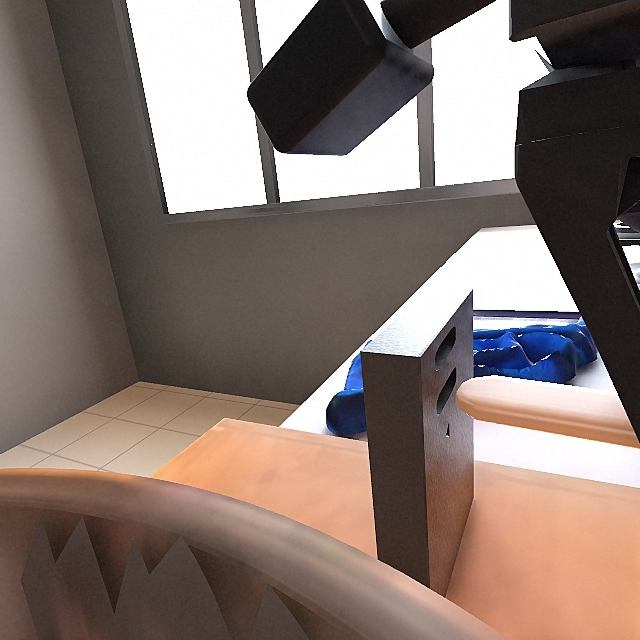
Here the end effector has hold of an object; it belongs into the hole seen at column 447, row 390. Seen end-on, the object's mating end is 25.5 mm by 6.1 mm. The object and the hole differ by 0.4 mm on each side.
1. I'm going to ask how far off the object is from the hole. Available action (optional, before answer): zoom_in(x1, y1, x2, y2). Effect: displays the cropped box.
zoom_in(390, 270, 640, 520)
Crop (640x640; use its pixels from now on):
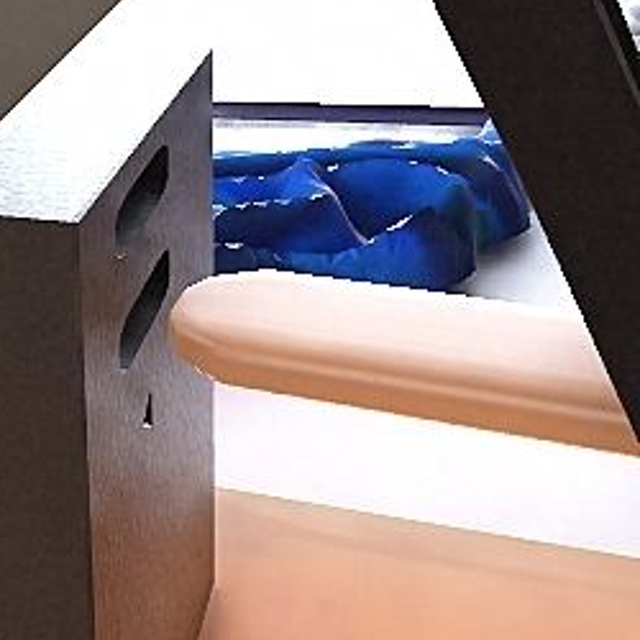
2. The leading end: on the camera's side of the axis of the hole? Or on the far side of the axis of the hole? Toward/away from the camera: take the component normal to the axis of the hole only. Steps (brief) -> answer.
Leading end at [178, 313], hole at [146, 307]
Gap along the axis ≈ 2.8 mm
Pushed straight in, it lands at [155, 310]
Its miss has a component of 9.4 px away from the camera
Scale that way ≈ 1.72 px/mm
Offset = 9.4 / 1.72 = 5.5 mm
Answer: Far side
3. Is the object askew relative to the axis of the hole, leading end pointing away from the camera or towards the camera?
Away
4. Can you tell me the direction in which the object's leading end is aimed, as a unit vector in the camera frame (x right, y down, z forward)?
[-0.84, -0.04, 0.55]
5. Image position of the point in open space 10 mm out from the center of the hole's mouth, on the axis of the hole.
[233, 319]
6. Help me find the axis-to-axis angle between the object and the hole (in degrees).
4°
